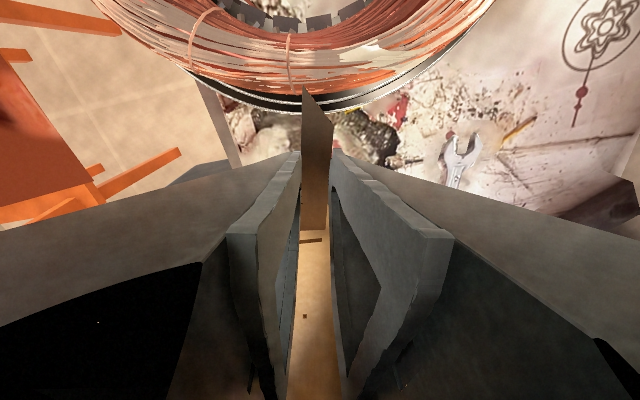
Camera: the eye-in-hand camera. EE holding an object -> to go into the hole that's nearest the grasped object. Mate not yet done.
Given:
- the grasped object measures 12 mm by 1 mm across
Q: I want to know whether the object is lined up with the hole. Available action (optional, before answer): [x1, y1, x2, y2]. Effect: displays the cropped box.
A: [240, 150, 350, 260]
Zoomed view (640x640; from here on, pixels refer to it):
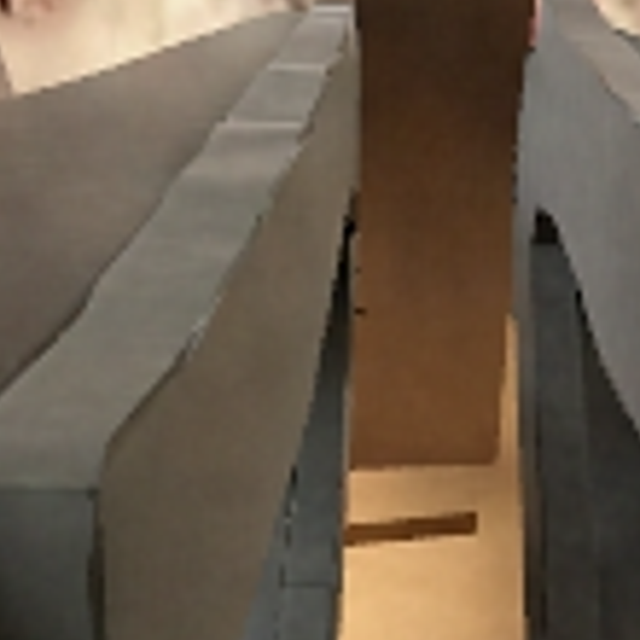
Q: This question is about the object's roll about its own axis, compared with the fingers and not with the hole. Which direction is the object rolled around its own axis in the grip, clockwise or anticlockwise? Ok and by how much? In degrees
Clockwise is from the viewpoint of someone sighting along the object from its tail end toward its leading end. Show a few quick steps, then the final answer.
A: Across its leading end, its midline runs from [342, 465] to [496, 459]
Square in the fingers, that would run from [342, 462] to [496, 462]
So it's rolled about 3° anticlockwise
Answer: anticlockwise, 3°
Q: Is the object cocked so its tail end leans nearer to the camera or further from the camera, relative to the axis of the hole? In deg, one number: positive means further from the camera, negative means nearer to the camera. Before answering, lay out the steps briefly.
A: Leading end at [420, 462]
30 mm back along its center line: [427, 187]
If it were straight, that would be at [330, 173]
The difference has a component of 34.8 px nearer to the camera
At about 10.12 px/mm, that's 34.8 / 10.12 = 3.4 mm
Its tail end leans asin(3.4 / 30) = 7° that way, so its leading end points further from the camera
Answer: -7
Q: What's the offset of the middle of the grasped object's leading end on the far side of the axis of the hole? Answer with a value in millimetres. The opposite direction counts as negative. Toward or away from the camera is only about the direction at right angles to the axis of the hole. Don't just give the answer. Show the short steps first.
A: Leading end at [420, 462], hole at [394, 531]
Gap along the axis ≈ 4.0 mm
Pushed straight in, it lands at [429, 493]
Its miss has a component of 24.7 px further from the camera
Scale that way ≈ 10.05 px/mm
Offset = 24.7 / 10.05 = 2.5 mm
Answer: 2.5
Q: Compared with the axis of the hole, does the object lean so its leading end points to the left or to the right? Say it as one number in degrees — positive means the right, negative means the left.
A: -10
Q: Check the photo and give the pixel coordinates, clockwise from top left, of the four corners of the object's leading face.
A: [342, 460], [495, 454], [497, 464], [343, 470]
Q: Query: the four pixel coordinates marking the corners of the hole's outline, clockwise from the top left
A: [314, 528], [477, 511], [477, 534], [312, 550]
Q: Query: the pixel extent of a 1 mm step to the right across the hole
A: 12.8
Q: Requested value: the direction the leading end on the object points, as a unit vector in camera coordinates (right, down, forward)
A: [-0.04, 0.66, 0.75]
